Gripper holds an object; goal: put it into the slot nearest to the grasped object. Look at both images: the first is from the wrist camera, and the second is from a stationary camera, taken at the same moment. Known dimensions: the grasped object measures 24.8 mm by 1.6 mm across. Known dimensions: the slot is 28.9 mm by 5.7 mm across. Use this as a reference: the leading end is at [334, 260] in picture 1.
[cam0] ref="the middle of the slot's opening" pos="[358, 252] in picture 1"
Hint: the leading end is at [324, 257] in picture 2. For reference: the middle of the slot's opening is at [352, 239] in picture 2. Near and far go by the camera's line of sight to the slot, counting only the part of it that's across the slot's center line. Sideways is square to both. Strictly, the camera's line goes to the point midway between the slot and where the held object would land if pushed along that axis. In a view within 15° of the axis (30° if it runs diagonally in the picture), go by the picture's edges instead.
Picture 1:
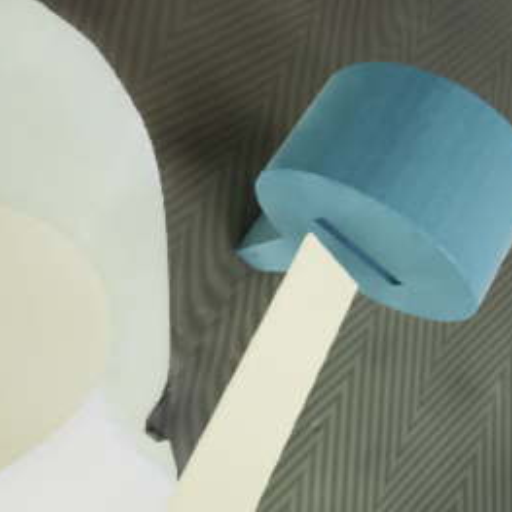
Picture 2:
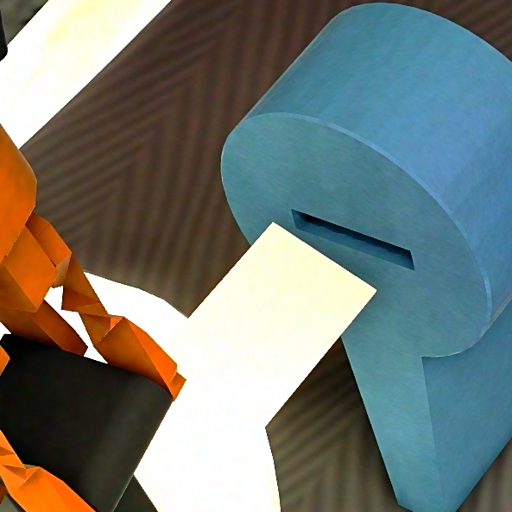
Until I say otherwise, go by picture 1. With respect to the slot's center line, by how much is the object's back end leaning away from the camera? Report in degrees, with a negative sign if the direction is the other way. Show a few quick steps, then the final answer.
If it were straight, the object would be seen about 72° from end-on
It's seen about 69° from end-on
Its back end leans 72 - 69 = 3° toward the camera, so its leading end points away from the camera
Final answer: -3
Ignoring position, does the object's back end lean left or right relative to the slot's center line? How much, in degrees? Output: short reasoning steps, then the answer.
Leading end at [334, 260]
50 mm back along its center line: [243, 446]
If it were straight, that would be at [224, 434]
The difference has a component of 22.5 px right
At about 4.43 px/mm, that's 22.5 / 4.43 = 5.1 mm
Its back end leans asin(5.1 / 50) = 6° that way, so its leading end points left
Final answer: 6° right
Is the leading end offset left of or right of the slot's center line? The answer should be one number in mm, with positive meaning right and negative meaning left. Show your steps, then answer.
Leading end at [334, 260], slot at [358, 252]
Gap along the axis ≈ 5.1 mm
Pushed straight in, it lands at [344, 244]
Its miss has a component of 16.3 px left
Scale that way ≈ 3.89 px/mm
Offset = 16.3 / 3.89 = 4.2 mm
Final answer: -4.2
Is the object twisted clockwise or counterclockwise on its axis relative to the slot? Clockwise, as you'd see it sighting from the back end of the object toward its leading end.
clockwise
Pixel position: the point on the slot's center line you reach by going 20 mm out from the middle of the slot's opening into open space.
[318, 317]
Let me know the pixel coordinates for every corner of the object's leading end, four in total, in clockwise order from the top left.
[307, 232], [312, 233], [359, 285], [354, 284]
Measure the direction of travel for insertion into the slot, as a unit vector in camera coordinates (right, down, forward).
[0.53, -0.79, 0.30]
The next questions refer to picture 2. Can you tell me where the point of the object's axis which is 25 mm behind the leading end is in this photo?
[257, 335]
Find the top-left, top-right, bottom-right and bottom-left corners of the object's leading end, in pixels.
[273, 220], [377, 288], [375, 293], [271, 225]
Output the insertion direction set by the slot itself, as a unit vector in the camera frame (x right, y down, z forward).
[0.53, -0.65, 0.55]
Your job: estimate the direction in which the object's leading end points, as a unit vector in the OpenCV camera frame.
[0.49, -0.59, 0.65]
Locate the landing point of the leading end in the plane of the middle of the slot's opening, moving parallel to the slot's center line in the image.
[338, 240]
